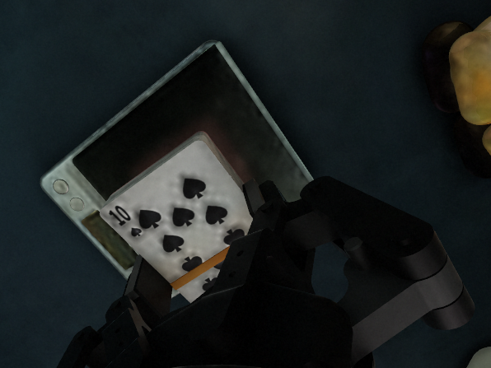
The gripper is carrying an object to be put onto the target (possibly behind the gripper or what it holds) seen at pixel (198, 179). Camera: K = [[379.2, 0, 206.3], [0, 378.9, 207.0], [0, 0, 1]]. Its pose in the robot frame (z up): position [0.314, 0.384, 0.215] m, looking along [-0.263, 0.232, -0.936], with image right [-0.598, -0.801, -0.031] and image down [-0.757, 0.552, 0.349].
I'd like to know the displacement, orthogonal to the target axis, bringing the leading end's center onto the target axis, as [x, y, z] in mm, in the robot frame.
[18.6, -7.8, 0.0]
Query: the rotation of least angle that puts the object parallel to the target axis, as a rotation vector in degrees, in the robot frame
[-1, 11, 0]
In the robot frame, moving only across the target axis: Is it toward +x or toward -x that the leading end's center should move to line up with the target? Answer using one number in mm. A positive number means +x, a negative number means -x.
18.6
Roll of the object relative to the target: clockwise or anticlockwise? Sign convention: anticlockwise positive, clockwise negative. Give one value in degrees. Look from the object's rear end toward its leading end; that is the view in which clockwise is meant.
-1
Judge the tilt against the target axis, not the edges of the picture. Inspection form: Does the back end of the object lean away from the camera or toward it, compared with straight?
The back end leans 8° away from the camera.
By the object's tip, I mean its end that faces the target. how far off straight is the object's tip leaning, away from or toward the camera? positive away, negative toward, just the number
-8°
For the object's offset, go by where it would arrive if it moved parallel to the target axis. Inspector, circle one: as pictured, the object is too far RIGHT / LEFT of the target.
Right
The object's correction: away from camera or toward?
Toward the camera.
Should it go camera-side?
Yes.
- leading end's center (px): [206, 224]
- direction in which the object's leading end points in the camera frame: [-0.09, -0.48, 0.87]
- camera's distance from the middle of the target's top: 20.5 cm
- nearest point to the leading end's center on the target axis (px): [196, 188]
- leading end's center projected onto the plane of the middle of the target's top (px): [206, 213]
